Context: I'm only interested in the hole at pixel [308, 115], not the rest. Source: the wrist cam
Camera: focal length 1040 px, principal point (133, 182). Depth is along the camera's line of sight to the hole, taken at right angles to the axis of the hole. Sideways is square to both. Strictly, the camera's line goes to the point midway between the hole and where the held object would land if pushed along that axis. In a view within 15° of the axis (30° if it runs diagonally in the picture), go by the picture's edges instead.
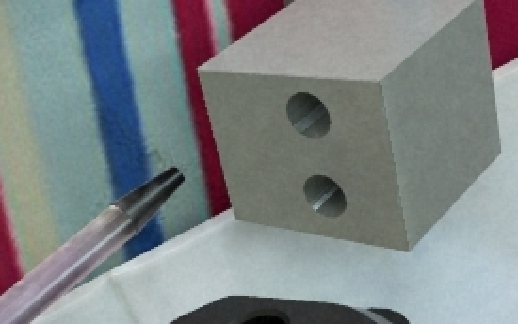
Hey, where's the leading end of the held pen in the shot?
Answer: (180, 171)

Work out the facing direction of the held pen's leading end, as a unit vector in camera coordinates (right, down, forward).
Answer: [0.70, -0.57, 0.42]

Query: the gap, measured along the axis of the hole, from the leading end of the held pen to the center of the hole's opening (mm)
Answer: 37

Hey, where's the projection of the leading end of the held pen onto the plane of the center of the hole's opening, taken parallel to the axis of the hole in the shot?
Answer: (280, 93)

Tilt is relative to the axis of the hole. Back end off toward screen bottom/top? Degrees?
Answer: Toward screen bottom, 2°

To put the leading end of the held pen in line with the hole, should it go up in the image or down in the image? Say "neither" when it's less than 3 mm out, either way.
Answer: down

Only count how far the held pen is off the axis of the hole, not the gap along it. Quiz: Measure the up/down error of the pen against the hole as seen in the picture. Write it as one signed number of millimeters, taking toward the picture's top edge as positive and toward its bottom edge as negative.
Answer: +8 mm

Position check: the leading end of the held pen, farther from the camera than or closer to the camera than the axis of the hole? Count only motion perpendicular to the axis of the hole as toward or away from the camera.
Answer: farther

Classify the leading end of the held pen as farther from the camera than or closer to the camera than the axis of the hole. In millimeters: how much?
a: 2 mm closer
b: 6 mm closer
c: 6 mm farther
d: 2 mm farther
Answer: d

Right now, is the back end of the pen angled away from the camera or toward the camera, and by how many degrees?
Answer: Away from the camera, 11 degrees

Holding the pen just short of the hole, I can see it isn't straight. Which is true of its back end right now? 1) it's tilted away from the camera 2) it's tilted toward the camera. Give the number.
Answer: 1
